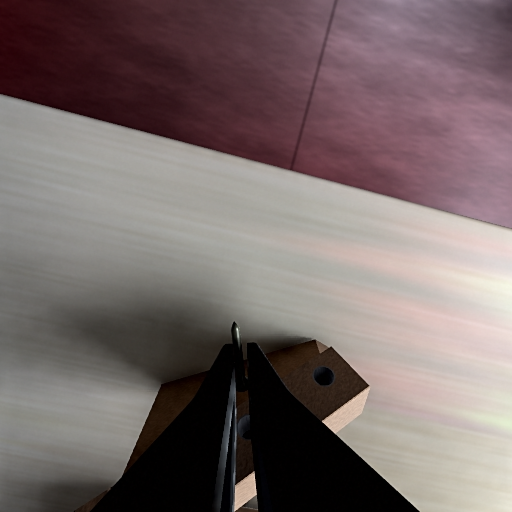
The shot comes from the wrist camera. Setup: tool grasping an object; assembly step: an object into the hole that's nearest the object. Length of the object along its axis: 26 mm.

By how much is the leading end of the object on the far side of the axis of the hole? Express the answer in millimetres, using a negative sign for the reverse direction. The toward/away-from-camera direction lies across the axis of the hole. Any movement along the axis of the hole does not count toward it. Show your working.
Leading end at (242, 385), hole at (248, 426)
Gap along the axis ≈ 32.2 mm
Pushed straight in, it lands at (249, 426)
Its miss has a component of 0.1 px towards the camera
Scale that way ≈ 2.62 px/mm
Offset = 0.1 / 2.62 = 0.0 mm
Final answer: 0.0

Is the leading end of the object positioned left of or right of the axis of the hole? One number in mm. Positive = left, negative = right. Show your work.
Leading end at (242, 385), hole at (248, 426)
Gap along the axis ≈ 32.2 mm
Pushed straight in, it lands at (249, 426)
Its miss has a component of 0.4 px right
Scale that way ≈ 2.56 px/mm
Offset = 0.4 / 2.56 = 0.2 mm
Final answer: -0.2

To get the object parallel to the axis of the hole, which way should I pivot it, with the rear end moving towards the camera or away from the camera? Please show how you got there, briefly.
Leading end at (242, 385)
20 mm back along its center line: (235, 335)
If it were straight, that would be at (236, 350)
The difference has a component of 15.6 px away from the camera
At about 2.81 px/mm, that's 15.6 / 2.81 = 5.6 mm
Its rear end leans asin(5.6 / 20) = 16° that way, so its leading end points towards the camera
Final answer: Towards
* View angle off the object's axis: 45 deg
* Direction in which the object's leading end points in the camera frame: [0.08, 0.91, 0.41]
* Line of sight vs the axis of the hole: 23 deg
